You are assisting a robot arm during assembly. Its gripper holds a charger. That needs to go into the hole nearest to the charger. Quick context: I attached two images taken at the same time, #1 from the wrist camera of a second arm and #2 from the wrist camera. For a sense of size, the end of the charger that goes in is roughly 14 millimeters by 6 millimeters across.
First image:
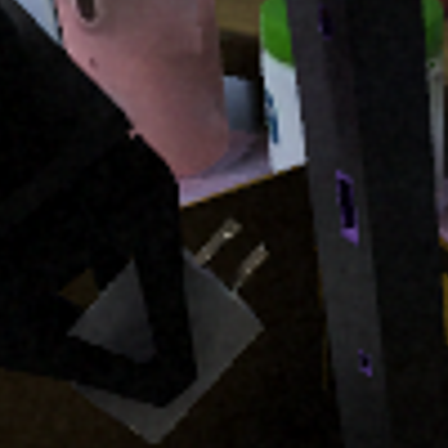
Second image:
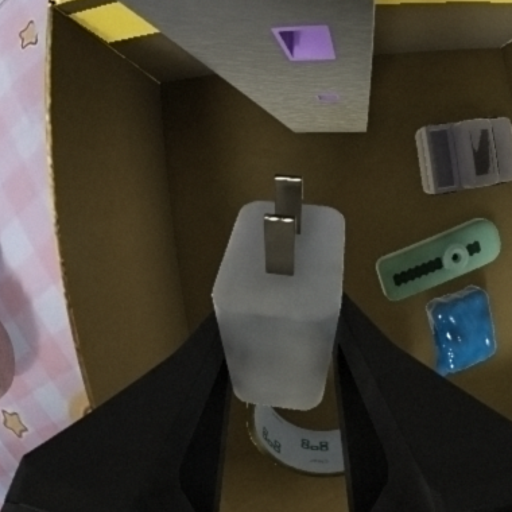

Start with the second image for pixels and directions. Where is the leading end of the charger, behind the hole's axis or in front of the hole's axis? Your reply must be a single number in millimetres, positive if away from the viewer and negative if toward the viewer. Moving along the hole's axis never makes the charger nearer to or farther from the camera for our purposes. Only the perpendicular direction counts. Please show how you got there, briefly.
The second image: leading end at (284, 195), hole at (306, 45)
The first image: leading end at (250, 236), hole at (347, 207)
Let g be the gap along the axis, d the offset away from the second image's camera, and s the offset to the right in the second image
s ≈ -4.2 mm
In the second image it looks 28.6 mm out along the axis: 0.94 g + 0.33 d + 0.01 s = 28.6
In the first image it looks 0.1 mm across the axis (down is positive): 0.85 d + 0.52 s = 0.1
Solving: g = 29.5 mm, d = 2.7 mm
So: 2.7

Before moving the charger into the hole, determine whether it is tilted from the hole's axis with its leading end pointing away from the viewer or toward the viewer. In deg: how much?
toward, 37 deg

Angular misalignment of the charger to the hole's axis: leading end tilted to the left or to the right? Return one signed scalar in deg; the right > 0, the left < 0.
0

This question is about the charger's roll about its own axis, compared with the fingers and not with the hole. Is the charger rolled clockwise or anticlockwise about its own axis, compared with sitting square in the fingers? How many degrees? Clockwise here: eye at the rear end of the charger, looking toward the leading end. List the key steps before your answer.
Across its leading end, its midline runs from (269, 193) to (299, 196)
Square in the fingers, that would run from (269, 195) to (299, 194)
So it's rolled about 9° anticlockwise
So: anticlockwise, 9 deg

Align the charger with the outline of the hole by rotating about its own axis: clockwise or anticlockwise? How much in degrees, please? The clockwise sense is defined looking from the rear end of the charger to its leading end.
anticlockwise, 3 deg
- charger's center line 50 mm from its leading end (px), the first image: (135, 363)
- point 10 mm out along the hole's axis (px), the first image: (316, 216)
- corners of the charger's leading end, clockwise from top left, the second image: (274, 173), (303, 175), (295, 220), (262, 217)
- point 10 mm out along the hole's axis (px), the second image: (306, 94)
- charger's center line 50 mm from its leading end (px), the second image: (284, 333)
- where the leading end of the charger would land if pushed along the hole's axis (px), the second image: (285, 49)
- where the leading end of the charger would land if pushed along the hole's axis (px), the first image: (340, 210)

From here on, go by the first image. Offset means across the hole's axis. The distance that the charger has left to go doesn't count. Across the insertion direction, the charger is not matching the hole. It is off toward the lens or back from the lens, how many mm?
Back from the lens, 5.0 mm.

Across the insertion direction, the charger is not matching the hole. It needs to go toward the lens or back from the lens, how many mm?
Toward the lens, 5.0 mm.
